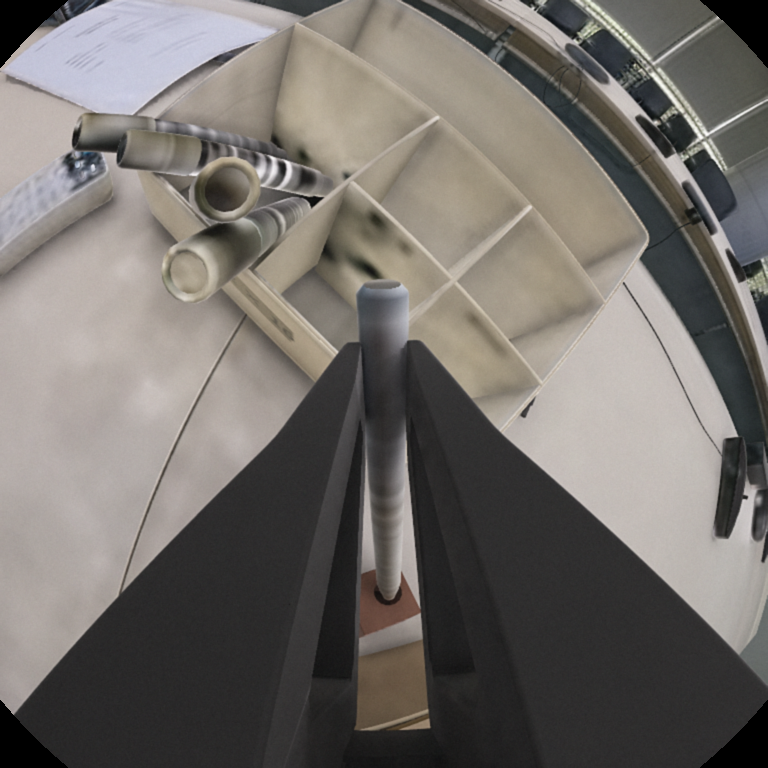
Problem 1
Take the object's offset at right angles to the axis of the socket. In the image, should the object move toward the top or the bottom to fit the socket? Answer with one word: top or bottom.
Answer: top
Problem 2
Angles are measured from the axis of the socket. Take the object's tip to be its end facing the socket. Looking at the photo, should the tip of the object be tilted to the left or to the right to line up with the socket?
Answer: To the left.
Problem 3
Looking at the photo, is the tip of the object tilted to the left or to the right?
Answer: To the right.
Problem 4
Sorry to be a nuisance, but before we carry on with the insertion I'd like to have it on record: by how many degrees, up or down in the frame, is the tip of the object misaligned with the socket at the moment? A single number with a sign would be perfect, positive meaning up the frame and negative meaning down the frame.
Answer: -11°
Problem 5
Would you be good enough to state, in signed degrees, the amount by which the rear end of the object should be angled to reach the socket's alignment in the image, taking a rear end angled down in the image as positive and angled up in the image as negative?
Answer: +11°
